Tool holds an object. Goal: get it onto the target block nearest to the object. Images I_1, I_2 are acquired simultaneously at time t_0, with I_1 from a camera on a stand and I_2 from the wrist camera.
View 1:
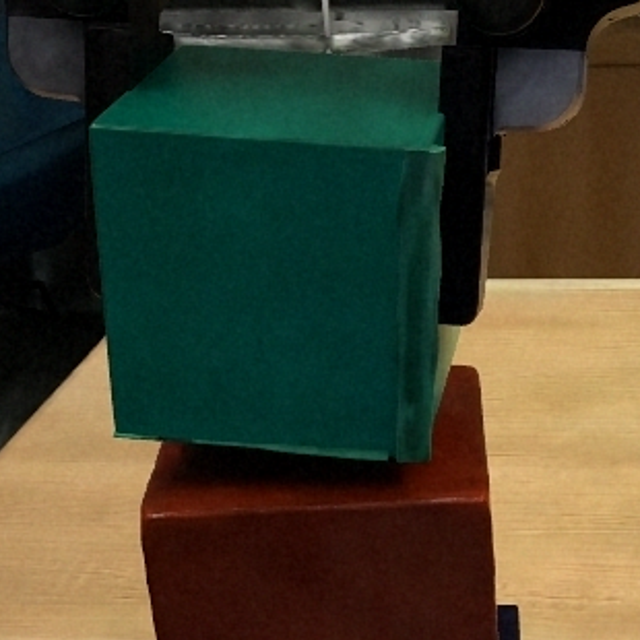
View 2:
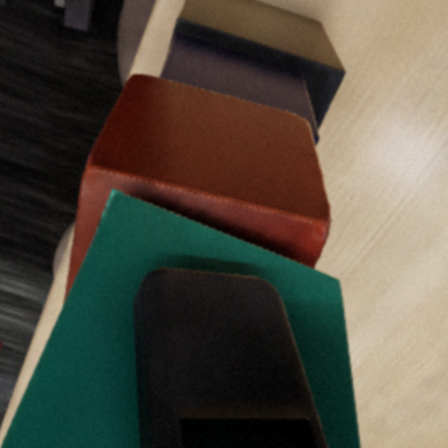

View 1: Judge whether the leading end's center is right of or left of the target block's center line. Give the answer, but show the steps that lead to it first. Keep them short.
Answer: Leading end at [301, 384], target block at [322, 430]
Gap along the axis ≈ 7.6 mm
Pushed straight on, it lands at [305, 430]
Its miss has a component of 16.5 px left
Scale that way ≈ 6.53 px/mm
Offset = 16.5 / 6.53 = 2.5 mm
Answer: left
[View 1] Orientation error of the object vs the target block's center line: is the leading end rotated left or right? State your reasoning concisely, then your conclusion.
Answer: Leading end at [301, 384]
30 mm back along its center line: [296, 194]
If it were straight, that would be at [281, 191]
The difference has a component of 13.7 px right
At about 7.03 px/mm, that's 13.7 / 7.03 = 1.9 mm
Its rear end leans asin(1.9 / 30) = 4° that way, so its leading end points left
Answer: left
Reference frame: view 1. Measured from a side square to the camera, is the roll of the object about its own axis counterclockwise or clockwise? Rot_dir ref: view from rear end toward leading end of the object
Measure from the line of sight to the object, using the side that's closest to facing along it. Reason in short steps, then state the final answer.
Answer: Across its leading end, its midline runs from [155, 373] to [448, 395]
Square to the camera, that would run from [150, 387] to [448, 381]
So it's rolled about 12° clockwise
Answer: clockwise
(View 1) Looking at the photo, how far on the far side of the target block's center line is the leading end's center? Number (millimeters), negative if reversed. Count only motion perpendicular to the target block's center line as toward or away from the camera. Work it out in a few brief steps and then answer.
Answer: View 1: leading end at [301, 384], target block at [322, 430]
View 2: leading end at [184, 305], target block at [183, 285]
Let g be the gap along the axis, d the offset away from view 1's camera, and s the offset to the right in view 1
s ≈ -2.5 mm
In view 1 it looks 7.2 mm out along the axis: 0.91 g + 0.4 d = 7.2
In view 2 it looks 0.7 mm across the axis (right is positive): 1.0 d - 0.03 s = 0.7
Solving: g = 7.6 mm, d = 0.6 mm
Answer: 0.6
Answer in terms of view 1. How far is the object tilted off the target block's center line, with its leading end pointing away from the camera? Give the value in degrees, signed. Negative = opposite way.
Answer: 4
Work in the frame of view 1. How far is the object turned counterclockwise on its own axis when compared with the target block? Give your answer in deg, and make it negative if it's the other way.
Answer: -8
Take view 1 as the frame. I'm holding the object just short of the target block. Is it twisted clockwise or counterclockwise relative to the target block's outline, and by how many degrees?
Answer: Clockwise, 8 degrees.
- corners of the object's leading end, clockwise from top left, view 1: [194, 315], [465, 334], [428, 467], [110, 442]
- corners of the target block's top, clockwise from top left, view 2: [81, 163], [338, 226], [260, 376], [57, 333]
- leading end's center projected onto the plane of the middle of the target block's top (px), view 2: [187, 277]
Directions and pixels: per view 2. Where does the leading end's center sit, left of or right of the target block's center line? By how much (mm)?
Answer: 0.7 mm right
